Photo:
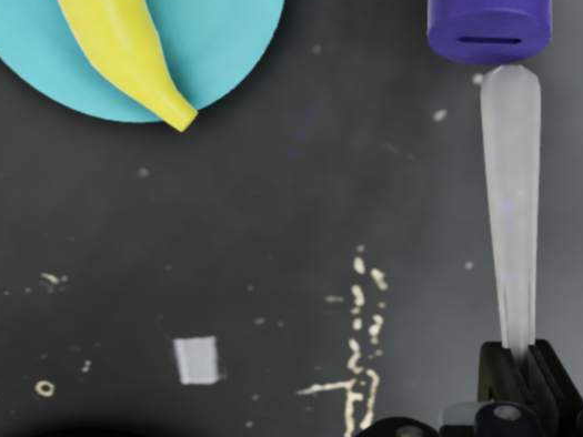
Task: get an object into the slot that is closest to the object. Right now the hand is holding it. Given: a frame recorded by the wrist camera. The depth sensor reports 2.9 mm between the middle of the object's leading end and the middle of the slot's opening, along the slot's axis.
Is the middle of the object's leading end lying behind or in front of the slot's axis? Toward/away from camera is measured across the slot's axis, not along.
behind
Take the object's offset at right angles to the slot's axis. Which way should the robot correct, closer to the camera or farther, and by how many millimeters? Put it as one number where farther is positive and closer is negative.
-9.7 mm
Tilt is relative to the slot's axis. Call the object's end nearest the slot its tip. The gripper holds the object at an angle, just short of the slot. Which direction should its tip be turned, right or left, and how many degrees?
Right, 2 degrees
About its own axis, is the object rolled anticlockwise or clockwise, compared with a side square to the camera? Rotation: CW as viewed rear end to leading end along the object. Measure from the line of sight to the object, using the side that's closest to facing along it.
clockwise
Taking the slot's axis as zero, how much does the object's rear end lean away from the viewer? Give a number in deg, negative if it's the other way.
-1
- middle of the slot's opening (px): [488, 40]
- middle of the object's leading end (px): [510, 65]
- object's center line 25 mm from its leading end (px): [512, 155]
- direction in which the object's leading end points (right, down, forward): [0.01, -0.98, 0.19]
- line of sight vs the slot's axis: 65°
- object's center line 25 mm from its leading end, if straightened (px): [509, 156]
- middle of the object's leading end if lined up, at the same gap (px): [488, 51]
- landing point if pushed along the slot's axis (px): [510, 55]
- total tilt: 2°
